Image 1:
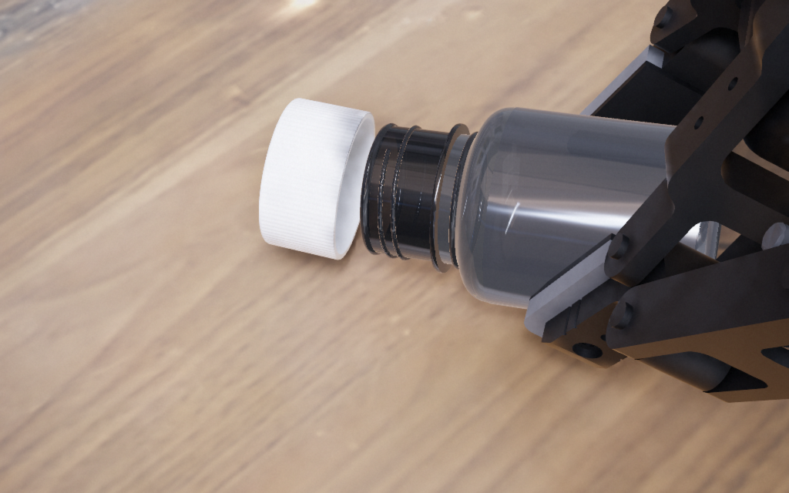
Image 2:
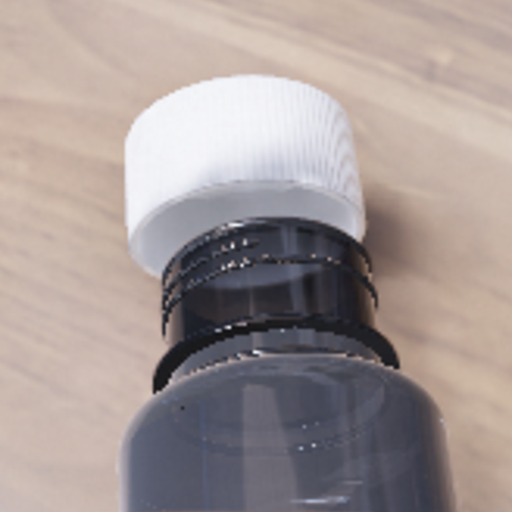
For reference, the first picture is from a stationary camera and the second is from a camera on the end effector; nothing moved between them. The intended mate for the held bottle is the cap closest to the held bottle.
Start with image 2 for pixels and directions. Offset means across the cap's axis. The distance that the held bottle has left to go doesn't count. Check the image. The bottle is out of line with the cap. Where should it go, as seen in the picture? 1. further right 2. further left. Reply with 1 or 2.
2
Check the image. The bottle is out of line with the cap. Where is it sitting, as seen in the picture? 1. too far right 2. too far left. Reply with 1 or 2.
1
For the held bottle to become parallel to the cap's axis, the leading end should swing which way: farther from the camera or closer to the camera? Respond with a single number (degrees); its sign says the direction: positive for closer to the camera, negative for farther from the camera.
8.1
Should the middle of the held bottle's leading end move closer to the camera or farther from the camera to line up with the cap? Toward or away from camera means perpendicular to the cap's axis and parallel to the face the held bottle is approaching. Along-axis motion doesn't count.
Closer
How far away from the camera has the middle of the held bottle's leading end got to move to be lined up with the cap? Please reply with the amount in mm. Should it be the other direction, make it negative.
-2.1
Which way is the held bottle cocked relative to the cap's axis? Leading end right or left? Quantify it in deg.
0.8 degrees right
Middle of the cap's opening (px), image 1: x=355, y=186
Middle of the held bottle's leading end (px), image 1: x=380, y=188
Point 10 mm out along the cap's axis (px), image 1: x=394, y=194
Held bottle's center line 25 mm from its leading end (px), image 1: x=479, y=202
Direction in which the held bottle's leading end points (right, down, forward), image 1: [-0.95, -0.14, 0.27]
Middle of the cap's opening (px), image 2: x=247, y=239
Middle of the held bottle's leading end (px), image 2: x=267, y=276
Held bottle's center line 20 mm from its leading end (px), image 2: x=277, y=391
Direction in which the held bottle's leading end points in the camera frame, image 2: [-0.14, -0.89, 0.43]
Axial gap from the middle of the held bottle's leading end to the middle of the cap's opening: 5.6 mm
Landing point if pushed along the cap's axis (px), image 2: x=263, y=244
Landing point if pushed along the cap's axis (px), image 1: x=358, y=184
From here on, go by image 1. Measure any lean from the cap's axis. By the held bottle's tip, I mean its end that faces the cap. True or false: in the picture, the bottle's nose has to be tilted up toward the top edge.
True
